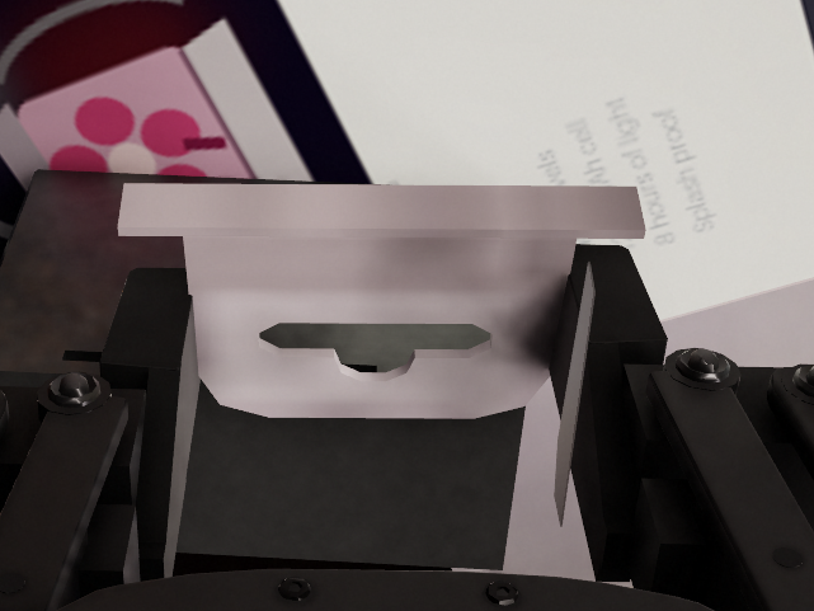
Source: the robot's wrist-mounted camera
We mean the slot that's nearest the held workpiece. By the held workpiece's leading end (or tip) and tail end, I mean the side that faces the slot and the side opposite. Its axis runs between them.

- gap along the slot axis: 7 mm
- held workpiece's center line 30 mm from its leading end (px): x=379, y=229
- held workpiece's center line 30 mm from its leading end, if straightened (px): x=380, y=205
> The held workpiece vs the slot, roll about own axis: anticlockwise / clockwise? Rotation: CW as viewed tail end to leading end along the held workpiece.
anticlockwise
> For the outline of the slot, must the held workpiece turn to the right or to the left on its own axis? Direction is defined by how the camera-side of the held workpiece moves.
left
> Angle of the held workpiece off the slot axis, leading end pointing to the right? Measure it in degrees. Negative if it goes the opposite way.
0
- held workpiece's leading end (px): x=371, y=413
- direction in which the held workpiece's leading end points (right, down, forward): [0.00, 0.67, 0.74]
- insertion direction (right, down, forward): [-0.01, 0.76, 0.65]
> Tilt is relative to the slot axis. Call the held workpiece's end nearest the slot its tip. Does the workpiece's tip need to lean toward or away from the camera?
It needs to lean toward the camera.
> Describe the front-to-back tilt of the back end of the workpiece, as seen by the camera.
Leaning toward the camera
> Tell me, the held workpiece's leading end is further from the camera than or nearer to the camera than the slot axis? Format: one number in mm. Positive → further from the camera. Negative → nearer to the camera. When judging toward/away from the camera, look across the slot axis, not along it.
-17
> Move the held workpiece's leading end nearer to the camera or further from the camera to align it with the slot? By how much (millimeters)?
further, 17 mm
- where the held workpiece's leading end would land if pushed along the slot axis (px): x=370, y=454
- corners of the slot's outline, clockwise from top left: x=64, y=350, x=377, y=365, x=376, y=375, x=61, y=360
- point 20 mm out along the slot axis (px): x=212, y=239
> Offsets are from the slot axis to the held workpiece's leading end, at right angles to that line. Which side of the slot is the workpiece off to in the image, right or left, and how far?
Right, 19 mm
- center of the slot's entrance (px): x=219, y=362
